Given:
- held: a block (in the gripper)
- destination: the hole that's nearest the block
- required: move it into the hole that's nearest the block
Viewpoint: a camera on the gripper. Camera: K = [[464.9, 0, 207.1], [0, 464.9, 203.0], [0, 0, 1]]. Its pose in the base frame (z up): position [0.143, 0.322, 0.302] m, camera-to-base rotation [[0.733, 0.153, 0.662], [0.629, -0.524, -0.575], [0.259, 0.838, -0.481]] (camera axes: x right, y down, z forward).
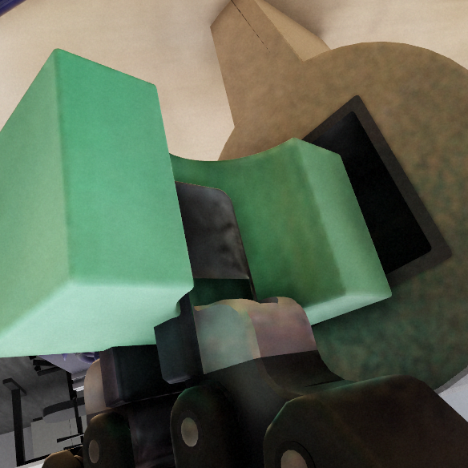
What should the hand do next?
Roll the block 6° counterclockwise, as seen from its back end. Move the block 8.8 mm up in the image and 2.1 mm closer to the camera. Then guide it straight in.
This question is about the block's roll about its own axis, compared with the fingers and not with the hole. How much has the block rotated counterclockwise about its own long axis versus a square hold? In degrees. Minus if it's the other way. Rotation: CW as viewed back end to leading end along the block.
0
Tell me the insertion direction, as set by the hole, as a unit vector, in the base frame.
[1.00, 0.00, 0.00]
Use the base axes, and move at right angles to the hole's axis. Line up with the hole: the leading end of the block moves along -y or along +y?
+y
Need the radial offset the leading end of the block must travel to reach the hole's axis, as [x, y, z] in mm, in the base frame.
[0.0, 7.1, -5.6]
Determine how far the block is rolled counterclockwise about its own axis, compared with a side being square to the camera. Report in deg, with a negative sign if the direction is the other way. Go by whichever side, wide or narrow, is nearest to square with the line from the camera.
28
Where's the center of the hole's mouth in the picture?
(321, 218)
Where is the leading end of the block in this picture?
(303, 250)
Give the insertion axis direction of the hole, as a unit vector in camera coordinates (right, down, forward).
[0.73, 0.15, 0.66]
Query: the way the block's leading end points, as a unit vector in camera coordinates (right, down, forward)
[0.74, 0.15, 0.65]
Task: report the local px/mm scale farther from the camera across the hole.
3.3
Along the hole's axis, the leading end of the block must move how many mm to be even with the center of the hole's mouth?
2.2 mm
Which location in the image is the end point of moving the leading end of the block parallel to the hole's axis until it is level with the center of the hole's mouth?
(308, 250)
